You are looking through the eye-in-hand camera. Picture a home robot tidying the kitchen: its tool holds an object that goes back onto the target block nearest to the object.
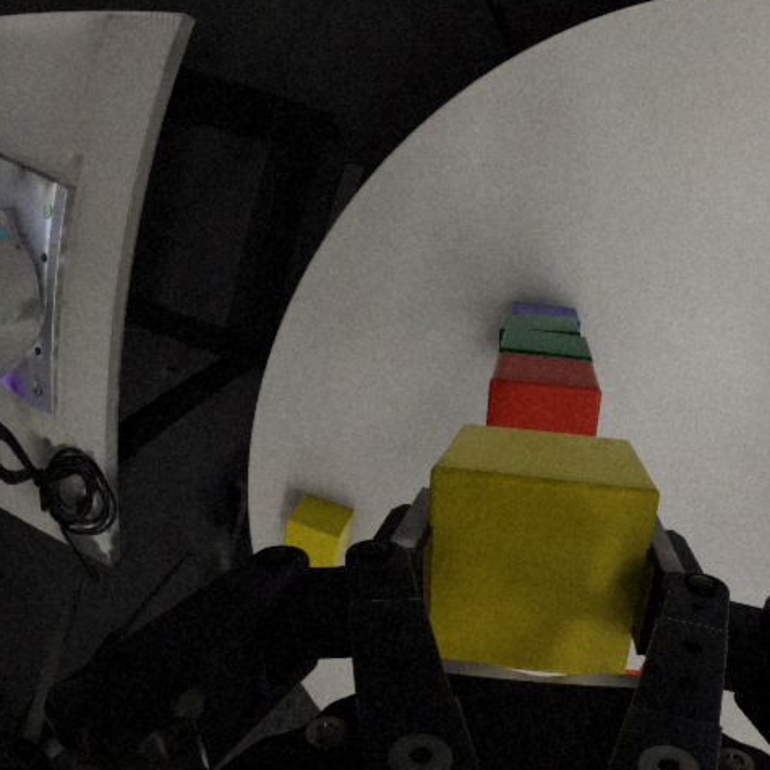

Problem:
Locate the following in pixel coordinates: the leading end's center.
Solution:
(537, 510)
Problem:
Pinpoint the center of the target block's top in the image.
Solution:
(540, 436)
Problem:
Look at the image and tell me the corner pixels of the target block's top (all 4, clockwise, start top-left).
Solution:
(488, 379), (602, 390), (587, 488), (482, 478)
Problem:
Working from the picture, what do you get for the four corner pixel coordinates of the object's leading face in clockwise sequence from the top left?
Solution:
(460, 422), (631, 439), (607, 590), (451, 575)
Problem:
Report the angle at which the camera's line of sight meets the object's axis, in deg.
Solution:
20.2°
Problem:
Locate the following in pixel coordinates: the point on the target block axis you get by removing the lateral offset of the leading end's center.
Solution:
(538, 547)
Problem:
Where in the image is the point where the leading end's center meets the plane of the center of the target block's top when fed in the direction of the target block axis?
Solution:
(539, 407)
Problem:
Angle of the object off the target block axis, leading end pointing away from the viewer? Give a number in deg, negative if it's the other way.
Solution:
10.4
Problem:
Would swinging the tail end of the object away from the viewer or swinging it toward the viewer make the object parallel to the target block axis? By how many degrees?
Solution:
away, 10.4°
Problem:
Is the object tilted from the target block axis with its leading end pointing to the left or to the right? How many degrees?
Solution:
left, 0.3°
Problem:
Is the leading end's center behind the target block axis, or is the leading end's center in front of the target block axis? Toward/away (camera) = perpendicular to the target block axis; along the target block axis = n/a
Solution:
in front
